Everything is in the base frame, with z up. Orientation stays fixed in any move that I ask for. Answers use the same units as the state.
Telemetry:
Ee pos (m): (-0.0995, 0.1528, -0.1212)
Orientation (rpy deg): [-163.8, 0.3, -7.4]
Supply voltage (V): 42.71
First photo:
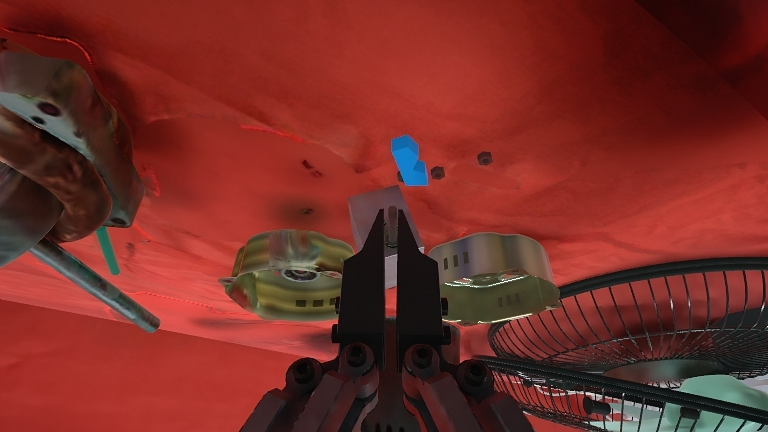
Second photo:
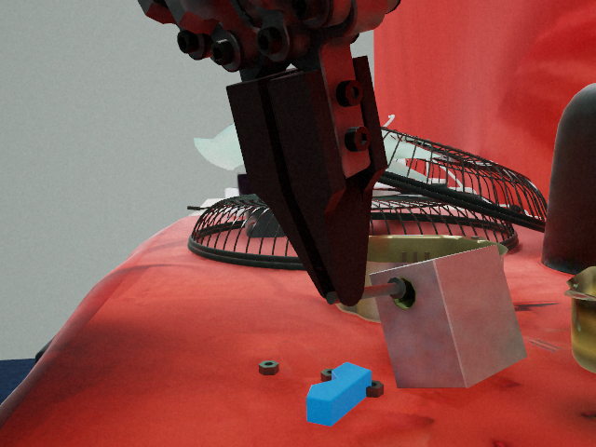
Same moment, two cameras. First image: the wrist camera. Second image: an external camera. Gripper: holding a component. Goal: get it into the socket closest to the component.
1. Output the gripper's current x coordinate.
-0.0995 m

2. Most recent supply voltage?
42.71 V
